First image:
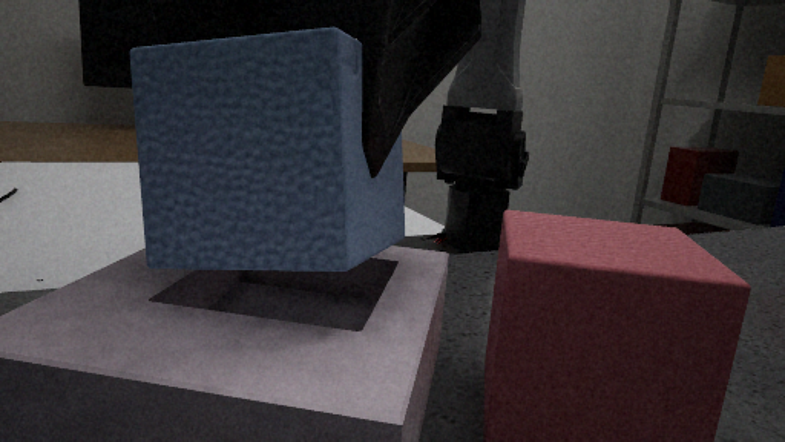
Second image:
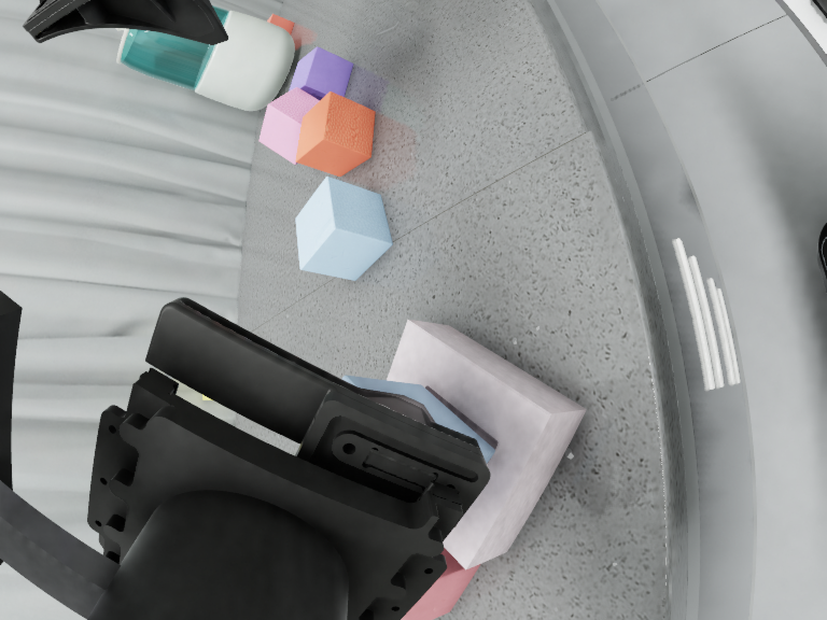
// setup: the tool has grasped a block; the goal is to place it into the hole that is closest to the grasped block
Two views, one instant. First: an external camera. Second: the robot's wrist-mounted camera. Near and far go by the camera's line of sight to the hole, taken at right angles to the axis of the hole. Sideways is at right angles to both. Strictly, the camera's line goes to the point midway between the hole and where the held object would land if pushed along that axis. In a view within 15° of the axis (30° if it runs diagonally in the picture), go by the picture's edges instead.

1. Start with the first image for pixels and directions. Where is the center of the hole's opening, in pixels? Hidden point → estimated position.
(290, 278)
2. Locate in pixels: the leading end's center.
(290, 252)
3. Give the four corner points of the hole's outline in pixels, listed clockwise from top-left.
(146, 300), (241, 241), (399, 261), (361, 332)
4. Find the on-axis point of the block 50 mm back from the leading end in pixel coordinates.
(281, 77)
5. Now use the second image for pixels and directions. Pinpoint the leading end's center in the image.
(429, 457)
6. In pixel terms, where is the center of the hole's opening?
(440, 456)
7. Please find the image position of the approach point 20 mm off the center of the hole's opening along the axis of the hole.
(411, 459)
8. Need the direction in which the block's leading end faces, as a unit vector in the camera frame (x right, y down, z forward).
[0.63, 0.21, 0.75]
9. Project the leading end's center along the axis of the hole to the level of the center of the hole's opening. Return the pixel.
(440, 456)
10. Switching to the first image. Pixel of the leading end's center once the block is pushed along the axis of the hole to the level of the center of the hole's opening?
(290, 278)
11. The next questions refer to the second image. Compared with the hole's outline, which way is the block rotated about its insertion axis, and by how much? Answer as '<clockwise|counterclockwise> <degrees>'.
clockwise 5
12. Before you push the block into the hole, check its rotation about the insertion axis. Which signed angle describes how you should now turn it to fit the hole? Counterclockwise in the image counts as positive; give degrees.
+5°
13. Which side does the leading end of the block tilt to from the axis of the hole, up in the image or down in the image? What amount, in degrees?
Down, 1 deg
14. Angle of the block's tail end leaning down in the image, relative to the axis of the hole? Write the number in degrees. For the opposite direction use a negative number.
-1
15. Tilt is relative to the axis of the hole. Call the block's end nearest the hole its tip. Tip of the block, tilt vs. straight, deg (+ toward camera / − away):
-11°
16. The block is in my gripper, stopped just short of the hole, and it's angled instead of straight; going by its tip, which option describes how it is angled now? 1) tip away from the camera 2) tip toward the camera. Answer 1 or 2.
1
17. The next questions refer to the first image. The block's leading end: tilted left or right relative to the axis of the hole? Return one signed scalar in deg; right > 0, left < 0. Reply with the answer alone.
+5
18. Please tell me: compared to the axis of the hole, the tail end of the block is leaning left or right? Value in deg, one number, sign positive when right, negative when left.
-5
